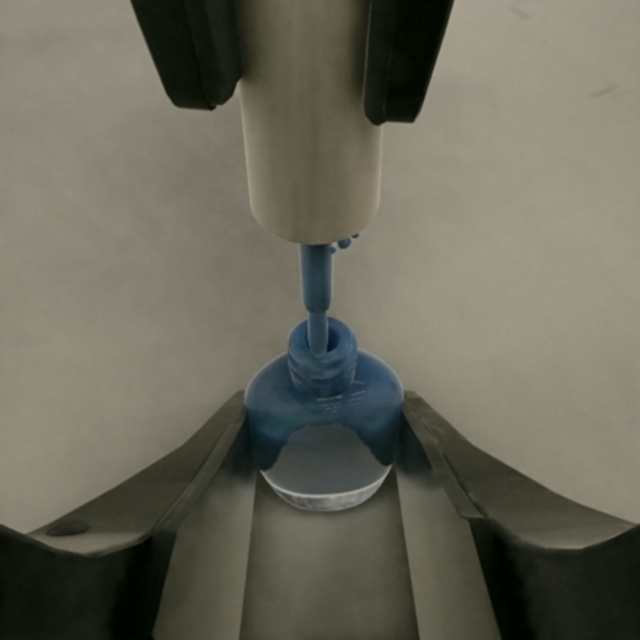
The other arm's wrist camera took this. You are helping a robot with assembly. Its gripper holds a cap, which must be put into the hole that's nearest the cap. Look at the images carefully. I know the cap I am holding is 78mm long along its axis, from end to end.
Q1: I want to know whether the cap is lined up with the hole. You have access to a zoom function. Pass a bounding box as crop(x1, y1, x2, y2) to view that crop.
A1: crop(230, 240, 420, 430)
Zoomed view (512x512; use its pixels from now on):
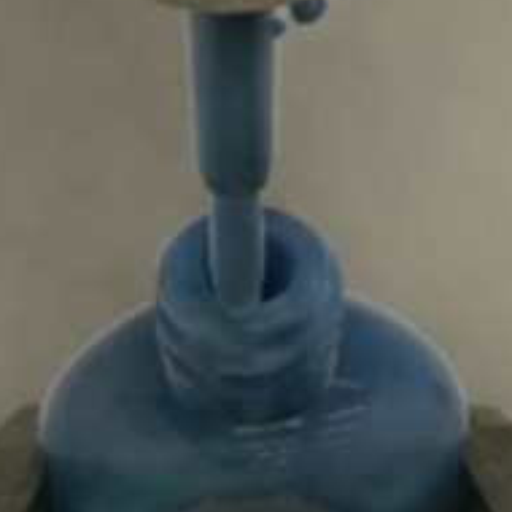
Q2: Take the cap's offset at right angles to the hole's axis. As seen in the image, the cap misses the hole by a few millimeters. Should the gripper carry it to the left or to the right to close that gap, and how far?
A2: To the right, 0.6 mm
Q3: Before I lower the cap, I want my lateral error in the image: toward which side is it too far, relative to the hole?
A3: The left.
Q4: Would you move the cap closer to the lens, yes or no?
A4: No
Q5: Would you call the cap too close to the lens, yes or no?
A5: Yes
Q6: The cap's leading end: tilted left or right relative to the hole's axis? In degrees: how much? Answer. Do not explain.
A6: 0°
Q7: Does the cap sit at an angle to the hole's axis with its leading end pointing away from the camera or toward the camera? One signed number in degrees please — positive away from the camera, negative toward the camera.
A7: 0
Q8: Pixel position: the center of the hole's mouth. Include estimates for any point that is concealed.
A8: (247, 264)
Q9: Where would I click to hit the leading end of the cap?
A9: (238, 307)
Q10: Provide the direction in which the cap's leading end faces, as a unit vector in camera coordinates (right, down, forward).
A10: [0.01, 0.62, 0.78]
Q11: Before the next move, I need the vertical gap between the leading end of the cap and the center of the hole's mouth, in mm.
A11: 1.7
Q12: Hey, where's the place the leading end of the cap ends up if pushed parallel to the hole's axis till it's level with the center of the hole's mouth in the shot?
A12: (239, 323)
